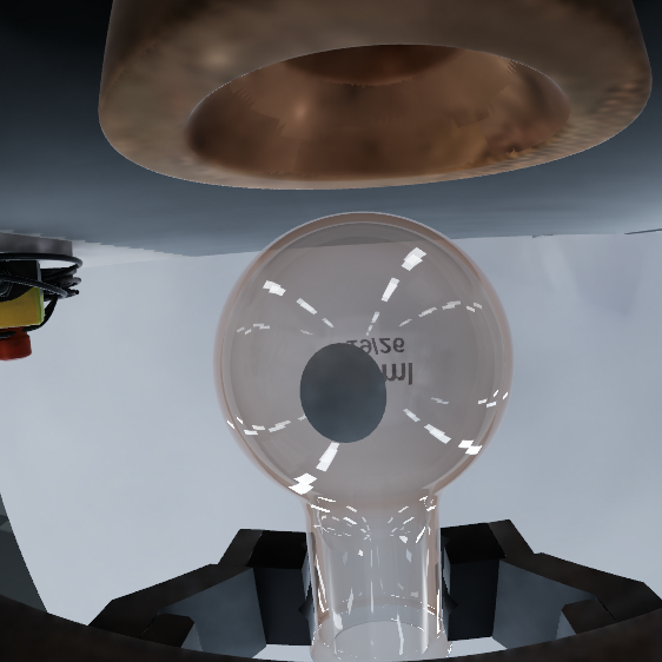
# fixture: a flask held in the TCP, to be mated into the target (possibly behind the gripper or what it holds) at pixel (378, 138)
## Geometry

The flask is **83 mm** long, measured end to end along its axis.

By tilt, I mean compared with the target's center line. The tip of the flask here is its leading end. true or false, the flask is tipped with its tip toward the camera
false
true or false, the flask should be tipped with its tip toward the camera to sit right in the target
true
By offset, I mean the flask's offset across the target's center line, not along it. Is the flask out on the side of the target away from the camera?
Yes
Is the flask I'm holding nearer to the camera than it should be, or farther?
It's farther than it should be.
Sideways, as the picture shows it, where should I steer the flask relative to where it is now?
Further right
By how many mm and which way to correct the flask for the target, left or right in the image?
4 mm right
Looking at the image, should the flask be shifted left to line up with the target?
No
